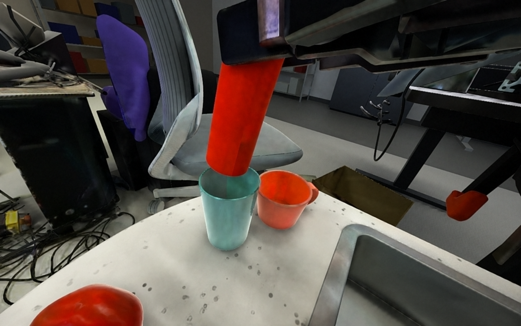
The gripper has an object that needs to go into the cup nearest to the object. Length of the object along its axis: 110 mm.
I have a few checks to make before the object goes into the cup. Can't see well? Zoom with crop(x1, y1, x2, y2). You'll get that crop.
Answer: crop(110, 20, 320, 230)
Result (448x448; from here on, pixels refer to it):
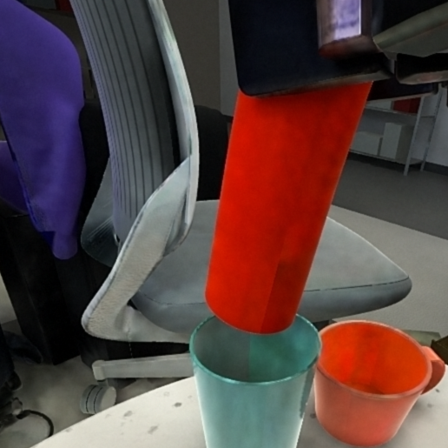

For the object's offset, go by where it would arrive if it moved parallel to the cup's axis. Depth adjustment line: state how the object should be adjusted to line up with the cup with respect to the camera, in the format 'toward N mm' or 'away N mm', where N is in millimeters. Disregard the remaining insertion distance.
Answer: toward 7.7 mm

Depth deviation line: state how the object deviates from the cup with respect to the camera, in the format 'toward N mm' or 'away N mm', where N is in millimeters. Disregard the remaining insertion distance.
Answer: away 7.7 mm

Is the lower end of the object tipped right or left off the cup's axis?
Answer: left

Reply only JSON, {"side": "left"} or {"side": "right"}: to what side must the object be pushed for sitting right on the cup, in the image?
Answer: {"side": "right"}

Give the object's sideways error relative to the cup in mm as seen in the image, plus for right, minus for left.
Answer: -3.1 mm

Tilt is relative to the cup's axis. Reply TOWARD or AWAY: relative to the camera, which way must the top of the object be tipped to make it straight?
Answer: AWAY

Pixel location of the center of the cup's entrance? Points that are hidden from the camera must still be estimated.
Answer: (258, 339)

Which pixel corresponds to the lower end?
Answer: (250, 305)

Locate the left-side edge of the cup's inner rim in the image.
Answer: (192, 338)

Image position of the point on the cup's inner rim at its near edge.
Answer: (257, 383)

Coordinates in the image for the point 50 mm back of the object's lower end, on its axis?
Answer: (295, 176)

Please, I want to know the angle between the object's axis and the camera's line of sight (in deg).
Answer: 56 deg

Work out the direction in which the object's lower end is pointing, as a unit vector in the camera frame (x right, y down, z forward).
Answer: [-0.37, 0.79, 0.50]

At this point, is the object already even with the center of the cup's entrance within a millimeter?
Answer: no

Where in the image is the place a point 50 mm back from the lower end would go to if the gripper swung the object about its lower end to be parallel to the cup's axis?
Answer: (254, 164)

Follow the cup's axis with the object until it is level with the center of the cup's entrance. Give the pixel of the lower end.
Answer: (250, 327)
